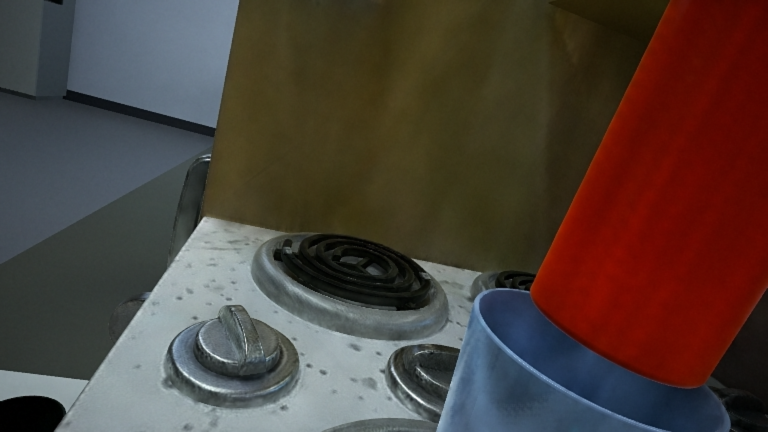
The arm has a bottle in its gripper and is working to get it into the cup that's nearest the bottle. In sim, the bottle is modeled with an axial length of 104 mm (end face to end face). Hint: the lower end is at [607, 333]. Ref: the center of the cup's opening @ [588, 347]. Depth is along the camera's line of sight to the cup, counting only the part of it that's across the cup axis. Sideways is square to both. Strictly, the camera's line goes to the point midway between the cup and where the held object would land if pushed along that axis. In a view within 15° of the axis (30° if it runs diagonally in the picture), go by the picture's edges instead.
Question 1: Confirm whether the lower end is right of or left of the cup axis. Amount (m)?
right, 0.0019 m
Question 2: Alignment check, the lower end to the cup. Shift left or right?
left
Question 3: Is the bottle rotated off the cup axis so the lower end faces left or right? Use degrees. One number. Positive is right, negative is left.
-4
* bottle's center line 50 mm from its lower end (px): [743, 88]
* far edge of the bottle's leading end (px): [614, 315]
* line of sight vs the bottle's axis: 75°
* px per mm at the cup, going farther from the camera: 1.6
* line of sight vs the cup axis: 70°
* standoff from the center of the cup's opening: 0.0041 m
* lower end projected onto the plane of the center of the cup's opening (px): [599, 351]
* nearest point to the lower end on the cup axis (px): [596, 329]
